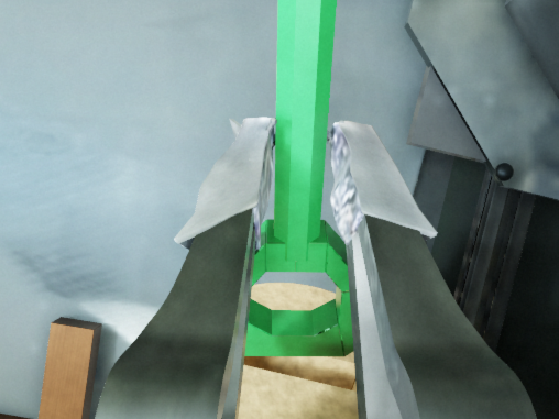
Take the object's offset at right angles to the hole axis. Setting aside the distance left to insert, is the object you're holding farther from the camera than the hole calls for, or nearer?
Nearer

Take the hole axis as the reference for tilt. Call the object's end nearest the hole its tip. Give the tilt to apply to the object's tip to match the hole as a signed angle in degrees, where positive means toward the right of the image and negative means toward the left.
-9°

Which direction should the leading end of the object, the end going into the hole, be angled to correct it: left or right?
left

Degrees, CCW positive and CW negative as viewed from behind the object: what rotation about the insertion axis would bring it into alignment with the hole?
-9°

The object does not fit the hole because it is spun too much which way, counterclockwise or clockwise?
counterclockwise

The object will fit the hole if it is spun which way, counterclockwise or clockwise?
clockwise

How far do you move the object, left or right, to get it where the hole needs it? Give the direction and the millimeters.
5.1 mm right

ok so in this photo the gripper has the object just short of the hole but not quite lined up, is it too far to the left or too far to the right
too far to the left
